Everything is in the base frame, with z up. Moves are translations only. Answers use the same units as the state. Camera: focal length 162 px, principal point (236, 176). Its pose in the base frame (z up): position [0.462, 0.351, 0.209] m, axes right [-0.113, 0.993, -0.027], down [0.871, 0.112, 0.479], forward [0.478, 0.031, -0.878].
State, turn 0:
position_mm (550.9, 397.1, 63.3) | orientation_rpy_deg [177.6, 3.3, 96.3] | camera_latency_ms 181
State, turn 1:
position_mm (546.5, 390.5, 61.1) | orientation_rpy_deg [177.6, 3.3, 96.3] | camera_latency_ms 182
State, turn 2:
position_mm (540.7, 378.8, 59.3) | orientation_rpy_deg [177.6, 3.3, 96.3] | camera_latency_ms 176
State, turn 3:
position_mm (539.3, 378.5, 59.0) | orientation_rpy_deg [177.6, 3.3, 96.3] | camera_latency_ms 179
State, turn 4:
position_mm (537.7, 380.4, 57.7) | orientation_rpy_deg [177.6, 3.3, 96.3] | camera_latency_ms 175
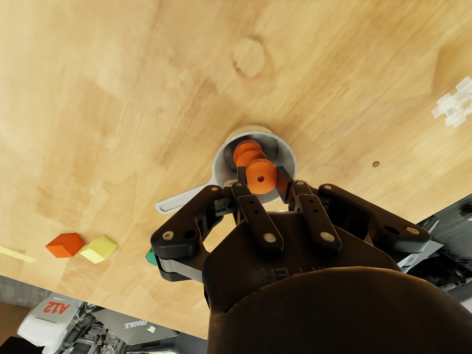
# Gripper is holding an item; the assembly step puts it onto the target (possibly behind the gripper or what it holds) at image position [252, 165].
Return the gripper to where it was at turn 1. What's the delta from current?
(8.8, 10.1, 3.4)
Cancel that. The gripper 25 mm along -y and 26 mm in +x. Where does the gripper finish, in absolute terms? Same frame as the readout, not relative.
(563.7, 355.4, 57.7)
